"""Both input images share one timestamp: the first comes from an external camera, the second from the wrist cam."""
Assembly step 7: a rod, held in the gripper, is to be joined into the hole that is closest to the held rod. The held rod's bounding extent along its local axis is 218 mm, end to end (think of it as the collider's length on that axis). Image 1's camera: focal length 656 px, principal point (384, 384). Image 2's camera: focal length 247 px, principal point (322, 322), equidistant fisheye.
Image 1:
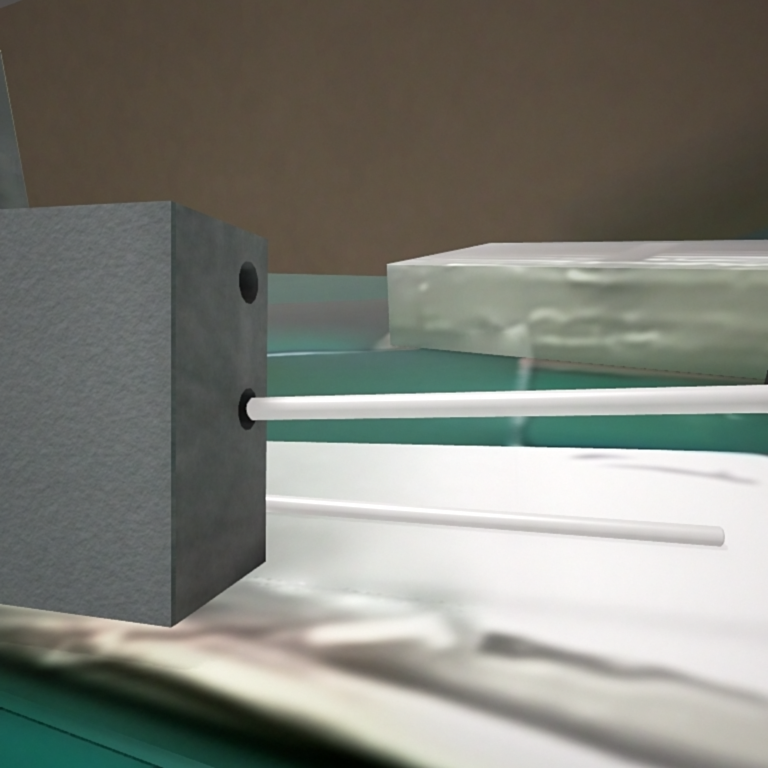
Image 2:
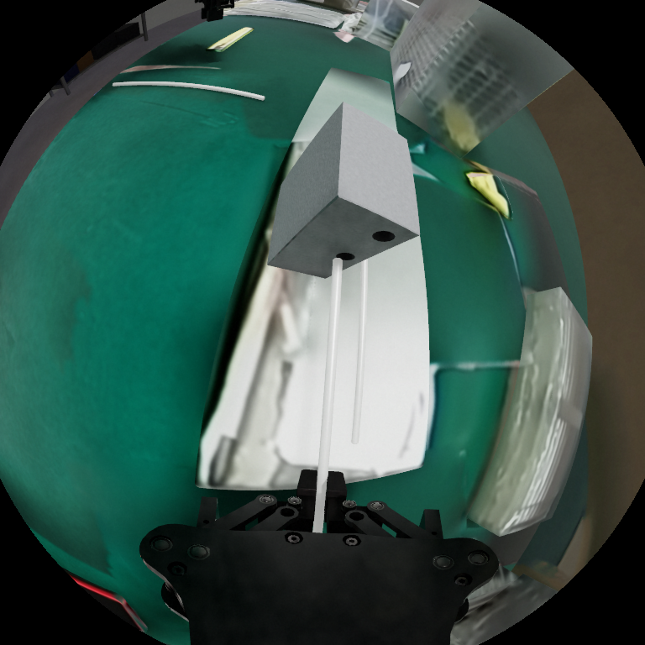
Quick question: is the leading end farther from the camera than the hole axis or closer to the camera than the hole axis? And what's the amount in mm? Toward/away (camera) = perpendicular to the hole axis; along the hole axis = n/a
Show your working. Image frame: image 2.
Image 2: leading end at (337, 259), hole at (345, 256)
Image 1: leading end at (250, 408), hole at (248, 409)
Let g be the gap along the axis, d the offset away from image 2's camera, and s the offset to the right in image 2
s ≈ -3.7 mm
In image 2 it looks 1.4 mm out along the axis: 0.92 g + 0.4 d + 0.01 s = 1.4
In image 1 it looks -0.1 mm across the axis (down is positive): 0.79 d - 0.61 s = -0.1
Solving: g = 2.9 mm, d = -3.0 mm
Final answer: 3.0 mm closer

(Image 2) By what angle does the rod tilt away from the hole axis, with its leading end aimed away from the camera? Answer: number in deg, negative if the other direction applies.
4

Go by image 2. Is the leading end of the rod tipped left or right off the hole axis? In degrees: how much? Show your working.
Leading end at (337, 259)
50 mm back along its center line: (330, 367)
If it were straight, that would be at (330, 367)
The difference has a component of 0.5 px right
At about 2.33 px/mm, that's 0.5 / 2.33 = 0.2 mm
Its rear end leans asin(0.2 / 50) = 0° that way
Final answer: 0°

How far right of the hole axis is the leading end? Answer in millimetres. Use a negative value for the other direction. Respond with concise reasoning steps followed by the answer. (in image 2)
Leading end at (337, 259), hole at (345, 256)
Gap along the axis ≈ 2.9 mm
Pushed straight in, it lands at (338, 253)
Its miss has a component of 7.6 px left
Scale that way ≈ 2.09 px/mm
Offset = 7.6 / 2.09 = 3.6 mm
Final answer: -3.6
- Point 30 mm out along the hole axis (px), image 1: (380, 414)
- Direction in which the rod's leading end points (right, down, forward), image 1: [-0.96, 0.03, 0.29]
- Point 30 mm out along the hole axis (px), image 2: (342, 317)
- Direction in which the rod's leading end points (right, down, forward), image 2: [0.07, -0.98, 0.20]
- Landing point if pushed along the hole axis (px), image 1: (238, 408)

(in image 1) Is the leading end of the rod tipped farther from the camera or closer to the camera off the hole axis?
Farther

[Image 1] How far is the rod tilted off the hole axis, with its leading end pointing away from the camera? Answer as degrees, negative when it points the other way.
2

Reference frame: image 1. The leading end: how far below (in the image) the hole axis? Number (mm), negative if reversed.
-0.1

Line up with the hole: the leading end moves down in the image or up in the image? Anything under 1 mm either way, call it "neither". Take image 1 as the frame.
neither
